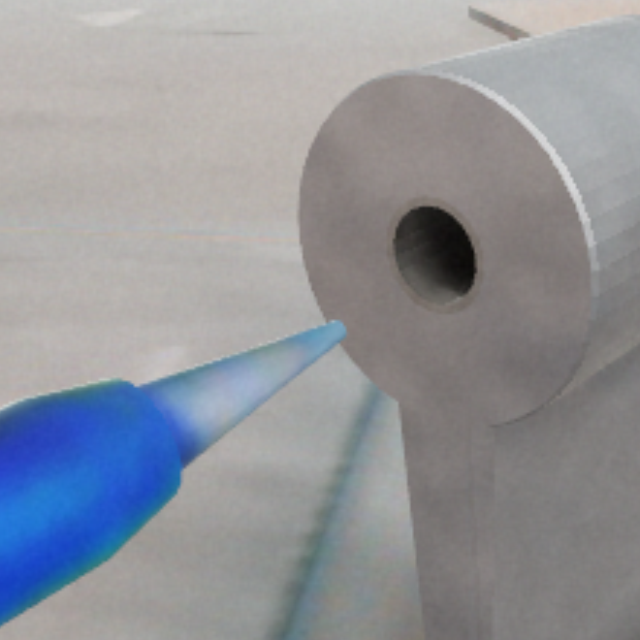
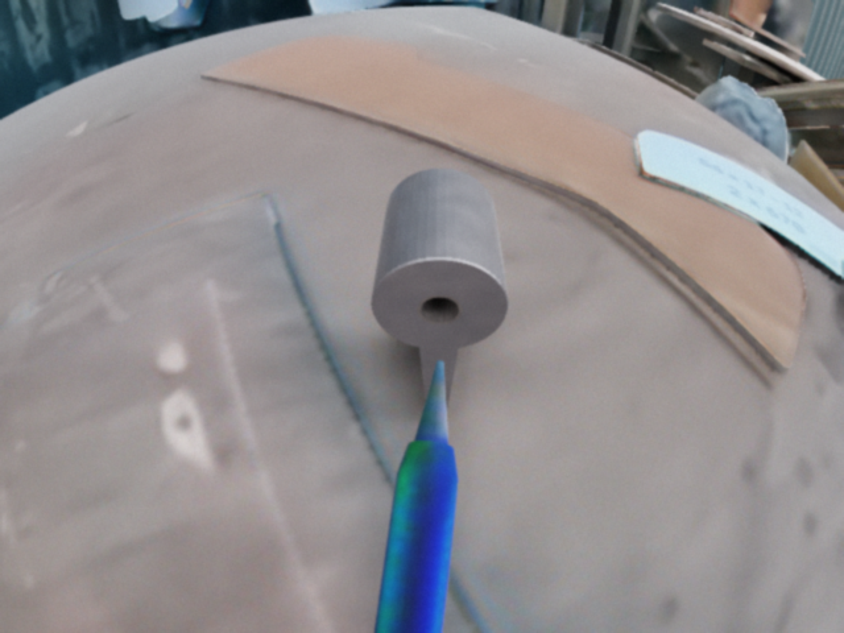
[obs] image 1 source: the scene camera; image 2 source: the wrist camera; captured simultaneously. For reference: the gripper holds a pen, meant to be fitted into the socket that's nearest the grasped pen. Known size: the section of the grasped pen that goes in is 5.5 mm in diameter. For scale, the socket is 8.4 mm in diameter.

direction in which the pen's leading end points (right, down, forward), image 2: [0.11, -0.82, 0.56]
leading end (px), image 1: (339, 329)

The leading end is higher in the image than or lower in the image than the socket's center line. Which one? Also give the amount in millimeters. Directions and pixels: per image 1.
2.1 mm lower
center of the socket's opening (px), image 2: (439, 310)
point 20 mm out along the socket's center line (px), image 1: (261, 333)
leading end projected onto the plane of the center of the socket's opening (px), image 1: (437, 282)

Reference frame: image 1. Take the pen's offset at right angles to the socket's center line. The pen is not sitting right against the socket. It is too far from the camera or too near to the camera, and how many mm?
Too far from the camera, by 0.9 mm.

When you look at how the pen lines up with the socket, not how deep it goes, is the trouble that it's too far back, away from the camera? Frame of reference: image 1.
Yes
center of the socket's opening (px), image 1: (434, 255)
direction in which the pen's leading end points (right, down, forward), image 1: [0.62, -0.35, 0.71]
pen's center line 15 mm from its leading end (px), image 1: (180, 416)

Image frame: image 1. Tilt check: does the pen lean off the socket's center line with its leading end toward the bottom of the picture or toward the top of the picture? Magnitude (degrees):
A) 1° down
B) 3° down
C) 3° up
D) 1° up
C
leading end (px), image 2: (440, 362)
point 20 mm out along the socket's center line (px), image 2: (438, 388)

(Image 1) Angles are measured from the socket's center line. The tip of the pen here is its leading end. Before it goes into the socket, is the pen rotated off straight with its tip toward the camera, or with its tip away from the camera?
It's rotated with its tip toward the camera.

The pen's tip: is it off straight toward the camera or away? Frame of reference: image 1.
Toward, by 7°.
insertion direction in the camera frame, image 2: [0.04, -0.76, 0.64]
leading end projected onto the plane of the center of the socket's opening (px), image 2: (440, 317)
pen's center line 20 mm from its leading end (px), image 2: (429, 455)
